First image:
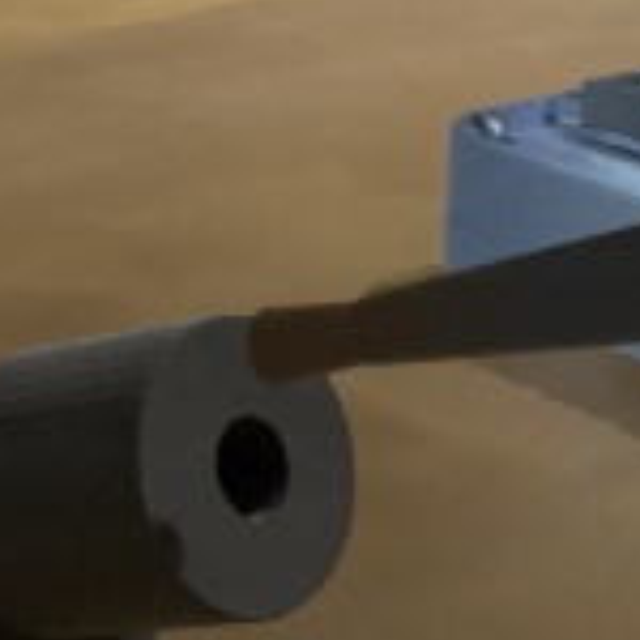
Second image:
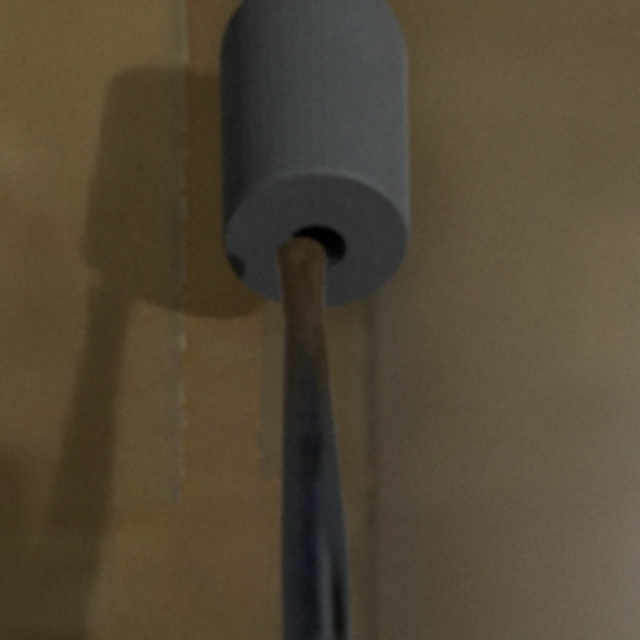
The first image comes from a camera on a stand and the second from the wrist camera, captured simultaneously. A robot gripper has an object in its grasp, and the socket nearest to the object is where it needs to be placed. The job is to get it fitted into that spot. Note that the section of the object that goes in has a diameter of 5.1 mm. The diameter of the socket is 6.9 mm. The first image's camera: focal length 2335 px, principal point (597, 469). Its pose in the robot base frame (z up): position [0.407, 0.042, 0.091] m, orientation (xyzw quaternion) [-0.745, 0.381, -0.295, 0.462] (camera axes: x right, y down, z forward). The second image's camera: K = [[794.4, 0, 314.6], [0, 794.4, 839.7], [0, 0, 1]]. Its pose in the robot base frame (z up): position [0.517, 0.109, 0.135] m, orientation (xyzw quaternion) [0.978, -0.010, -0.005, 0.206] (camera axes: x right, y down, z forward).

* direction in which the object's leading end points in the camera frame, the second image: [-0.03, -1.00, -0.02]
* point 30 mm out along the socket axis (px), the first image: (618, 417)
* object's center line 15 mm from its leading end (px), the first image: (457, 316)
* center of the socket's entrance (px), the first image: (253, 466)
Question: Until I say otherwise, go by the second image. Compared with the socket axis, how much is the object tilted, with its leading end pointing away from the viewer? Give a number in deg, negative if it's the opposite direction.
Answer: 0
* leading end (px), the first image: (274, 347)
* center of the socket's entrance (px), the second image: (315, 248)
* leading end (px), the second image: (300, 255)
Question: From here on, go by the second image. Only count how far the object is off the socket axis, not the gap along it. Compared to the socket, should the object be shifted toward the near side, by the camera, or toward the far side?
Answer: Toward the far side, 7.8 mm.
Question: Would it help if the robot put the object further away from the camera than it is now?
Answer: Yes
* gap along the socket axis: 0.0064 m
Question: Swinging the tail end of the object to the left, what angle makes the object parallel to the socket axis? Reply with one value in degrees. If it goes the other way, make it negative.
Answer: 1
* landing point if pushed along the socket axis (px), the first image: (204, 359)
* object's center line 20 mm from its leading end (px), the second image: (306, 453)
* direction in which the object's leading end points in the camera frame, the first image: [-0.81, 0.09, 0.57]
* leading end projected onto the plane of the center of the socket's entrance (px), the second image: (299, 193)
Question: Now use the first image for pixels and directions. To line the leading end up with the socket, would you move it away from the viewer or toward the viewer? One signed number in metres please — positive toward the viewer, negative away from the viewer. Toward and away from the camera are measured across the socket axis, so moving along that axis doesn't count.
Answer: -0.0029
